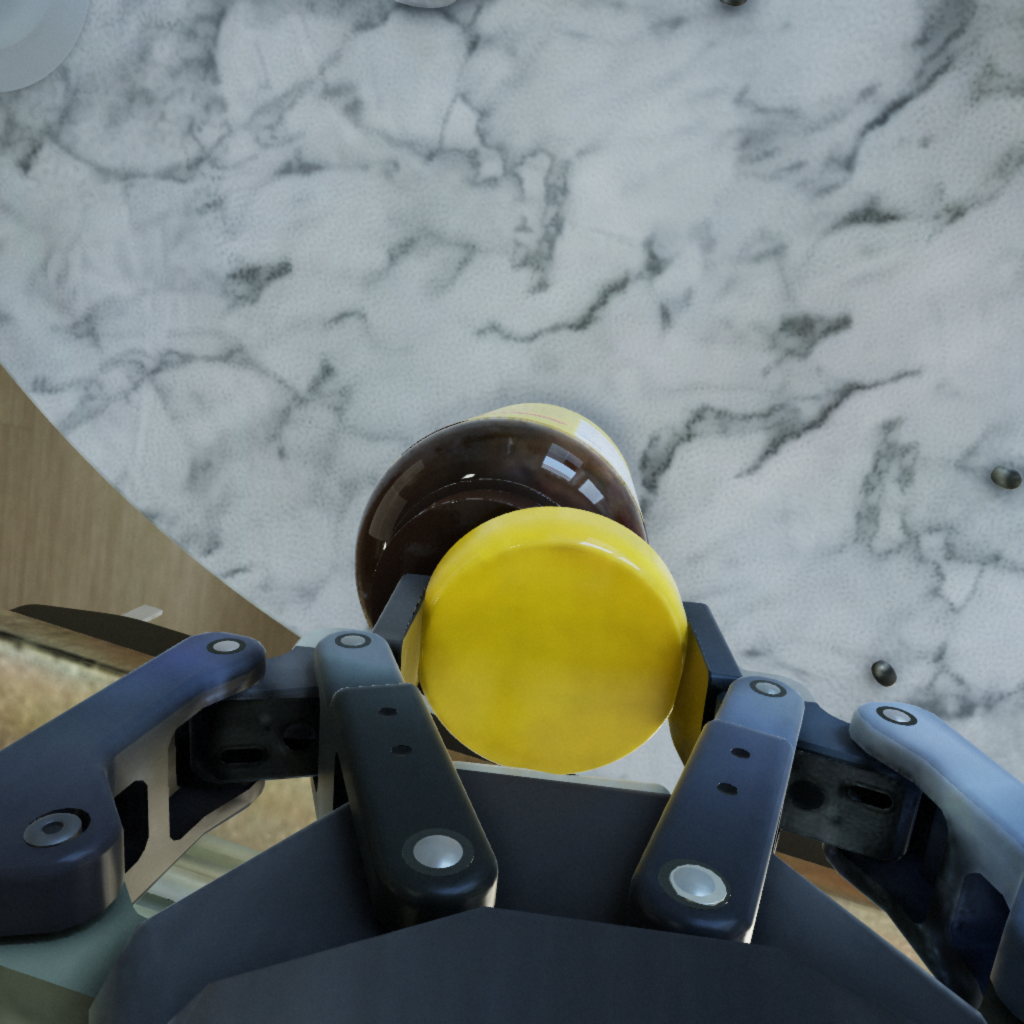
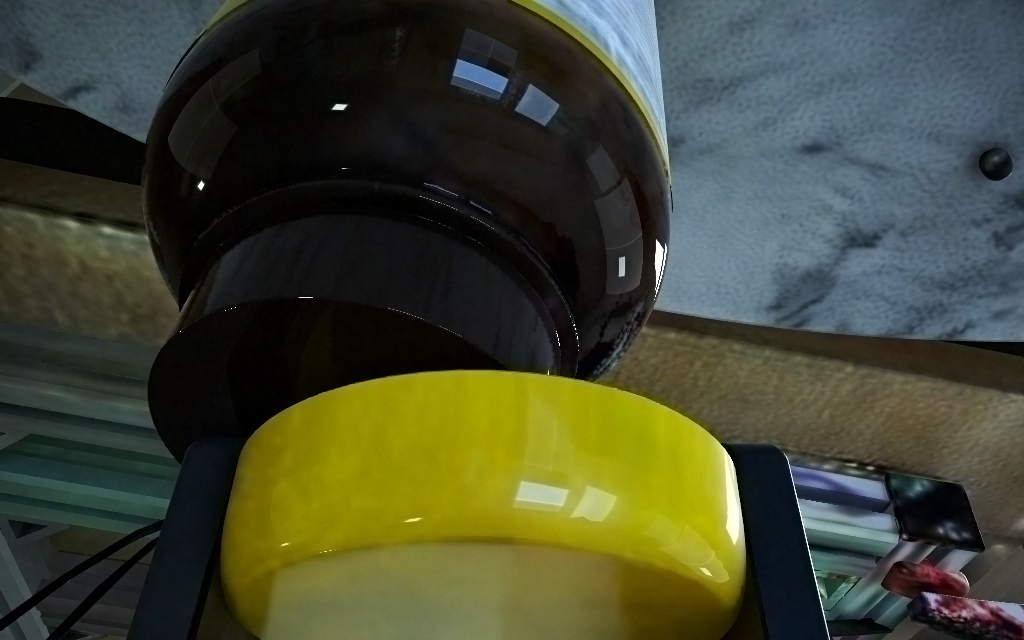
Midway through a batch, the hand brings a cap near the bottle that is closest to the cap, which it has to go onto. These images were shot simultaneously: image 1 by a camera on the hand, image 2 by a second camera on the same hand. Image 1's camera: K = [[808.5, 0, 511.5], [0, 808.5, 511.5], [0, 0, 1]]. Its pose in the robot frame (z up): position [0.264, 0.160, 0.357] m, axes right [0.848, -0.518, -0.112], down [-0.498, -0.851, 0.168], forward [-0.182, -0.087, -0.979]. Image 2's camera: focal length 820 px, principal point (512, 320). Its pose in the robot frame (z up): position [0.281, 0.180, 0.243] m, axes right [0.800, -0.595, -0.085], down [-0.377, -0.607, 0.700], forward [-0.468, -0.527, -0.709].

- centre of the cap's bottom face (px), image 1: (551, 630)
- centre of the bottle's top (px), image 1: (476, 608)
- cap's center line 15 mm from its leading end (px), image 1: (550, 665)
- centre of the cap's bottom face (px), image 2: (488, 497)
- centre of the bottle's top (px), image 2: (351, 446)
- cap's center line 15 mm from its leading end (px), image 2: (483, 630)
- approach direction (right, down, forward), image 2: [0.09, -0.70, 0.71]
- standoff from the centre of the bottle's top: 5.1 mm
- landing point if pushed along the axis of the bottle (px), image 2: (492, 462)
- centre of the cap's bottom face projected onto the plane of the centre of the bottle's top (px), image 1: (552, 622)
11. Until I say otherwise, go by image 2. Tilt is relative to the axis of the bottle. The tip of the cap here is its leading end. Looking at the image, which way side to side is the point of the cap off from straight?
Left
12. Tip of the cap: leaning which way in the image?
Left
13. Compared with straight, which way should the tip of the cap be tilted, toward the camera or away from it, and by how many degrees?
Away from the camera, 8.6°
